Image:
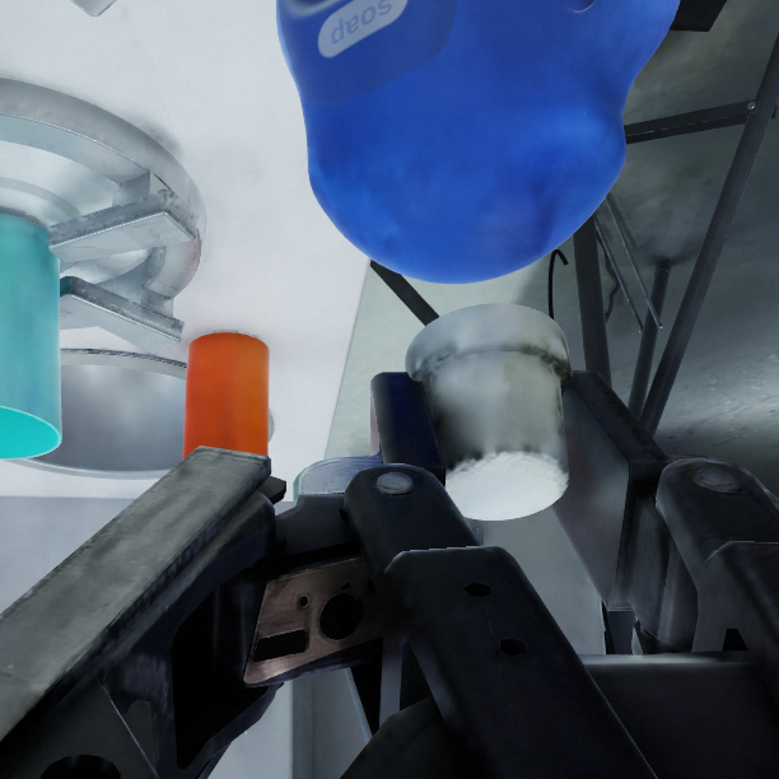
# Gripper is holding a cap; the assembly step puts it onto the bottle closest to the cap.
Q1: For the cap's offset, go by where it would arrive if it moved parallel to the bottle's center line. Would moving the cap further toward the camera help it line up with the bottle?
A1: No
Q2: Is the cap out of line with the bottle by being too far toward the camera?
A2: Yes
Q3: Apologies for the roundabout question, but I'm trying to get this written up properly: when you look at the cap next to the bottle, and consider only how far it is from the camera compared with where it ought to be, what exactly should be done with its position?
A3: Move it farther from the camera
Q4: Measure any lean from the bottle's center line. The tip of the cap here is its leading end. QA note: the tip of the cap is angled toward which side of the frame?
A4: Left
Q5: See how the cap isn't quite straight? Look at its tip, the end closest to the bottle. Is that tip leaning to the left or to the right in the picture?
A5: Left
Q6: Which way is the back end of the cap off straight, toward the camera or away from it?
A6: Toward the camera, by 13°.
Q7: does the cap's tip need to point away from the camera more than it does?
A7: no
